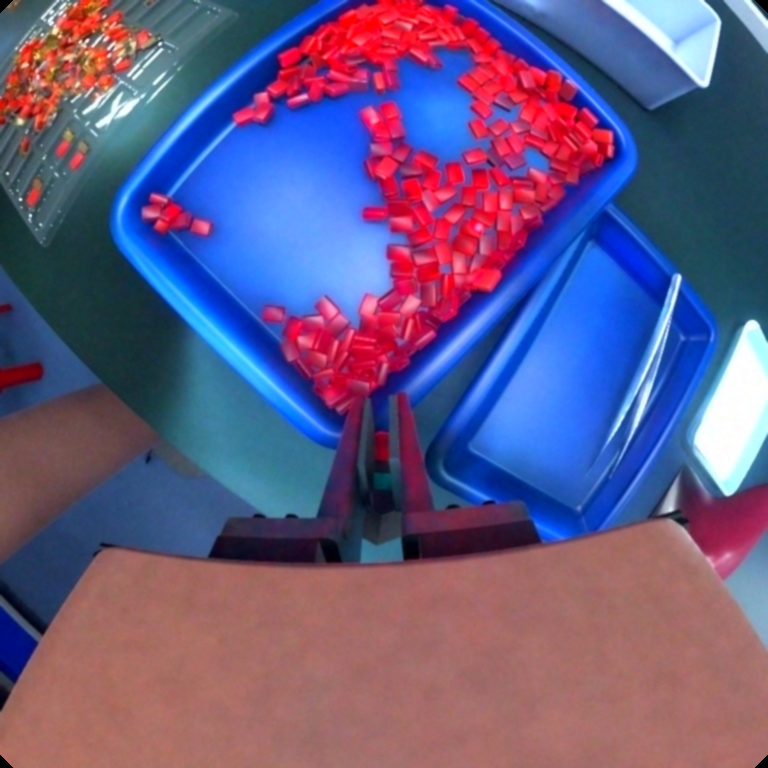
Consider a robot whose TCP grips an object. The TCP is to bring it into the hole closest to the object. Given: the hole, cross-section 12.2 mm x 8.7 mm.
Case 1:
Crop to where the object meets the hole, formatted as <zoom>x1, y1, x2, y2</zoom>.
<zoom>330, 400, 430, 500</zoom>
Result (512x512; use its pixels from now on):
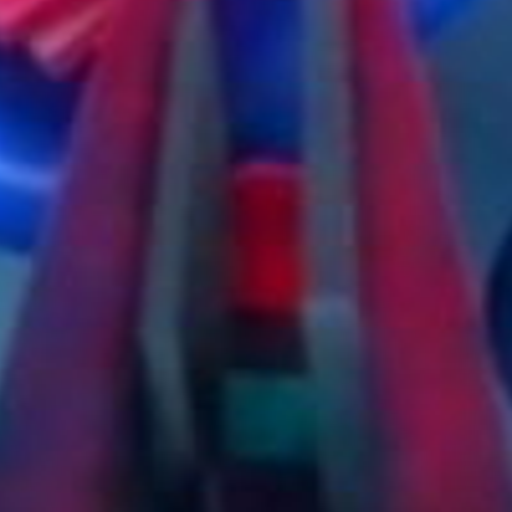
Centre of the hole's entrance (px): (267, 415)
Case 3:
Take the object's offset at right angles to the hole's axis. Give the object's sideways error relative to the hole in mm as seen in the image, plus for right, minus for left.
-1.1 mm
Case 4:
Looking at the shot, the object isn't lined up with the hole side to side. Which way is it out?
Left
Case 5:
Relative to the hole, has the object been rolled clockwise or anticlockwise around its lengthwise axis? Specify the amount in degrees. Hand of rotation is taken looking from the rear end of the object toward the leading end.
Clockwise, 2°
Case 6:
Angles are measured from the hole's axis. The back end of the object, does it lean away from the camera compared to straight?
Yes
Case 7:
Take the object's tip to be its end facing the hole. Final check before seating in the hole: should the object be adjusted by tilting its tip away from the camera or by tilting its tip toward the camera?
It should be adjusted by tilting its tip 9° away from the camera.
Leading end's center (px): (271, 297)
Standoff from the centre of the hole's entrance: 8.5 mm
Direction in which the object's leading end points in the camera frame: [-0.10, 0.94, 0.32]
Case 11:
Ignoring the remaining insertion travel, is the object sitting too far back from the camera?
Yes.
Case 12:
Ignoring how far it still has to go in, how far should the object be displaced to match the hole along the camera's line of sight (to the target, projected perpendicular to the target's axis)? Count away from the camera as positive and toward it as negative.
-5.1 mm
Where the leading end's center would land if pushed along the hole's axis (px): (260, 373)
